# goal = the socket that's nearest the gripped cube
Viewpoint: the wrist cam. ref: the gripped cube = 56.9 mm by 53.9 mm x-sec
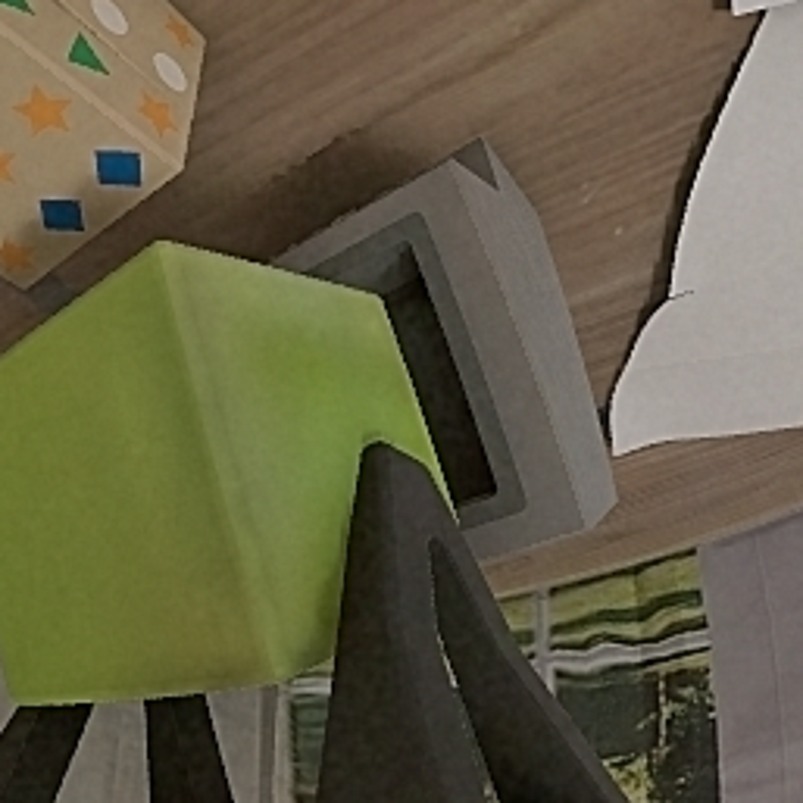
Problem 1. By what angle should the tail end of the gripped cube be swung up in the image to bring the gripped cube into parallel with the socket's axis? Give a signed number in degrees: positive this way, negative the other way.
-1.8
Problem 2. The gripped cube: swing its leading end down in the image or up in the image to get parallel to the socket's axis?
Up
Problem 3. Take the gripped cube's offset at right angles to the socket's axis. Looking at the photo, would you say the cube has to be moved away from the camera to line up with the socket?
Yes
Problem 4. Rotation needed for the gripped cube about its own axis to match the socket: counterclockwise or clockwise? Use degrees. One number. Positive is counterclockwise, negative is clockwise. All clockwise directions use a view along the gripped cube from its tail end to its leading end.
-1.2
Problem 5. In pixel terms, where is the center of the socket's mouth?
(337, 411)
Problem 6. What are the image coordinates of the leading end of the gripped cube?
(304, 480)
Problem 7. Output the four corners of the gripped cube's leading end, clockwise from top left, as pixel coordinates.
(171, 402), (381, 292), (478, 577), (235, 636)
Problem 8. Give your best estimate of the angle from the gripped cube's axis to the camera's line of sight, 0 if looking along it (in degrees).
34.3
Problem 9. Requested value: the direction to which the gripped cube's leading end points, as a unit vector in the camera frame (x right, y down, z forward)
[0.62, 0.10, 0.78]
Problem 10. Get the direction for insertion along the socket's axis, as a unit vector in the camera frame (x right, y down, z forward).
[0.61, 0.08, 0.79]
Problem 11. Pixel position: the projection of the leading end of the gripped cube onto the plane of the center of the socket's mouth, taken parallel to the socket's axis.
(360, 468)
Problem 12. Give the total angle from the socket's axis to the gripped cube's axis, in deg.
1.8
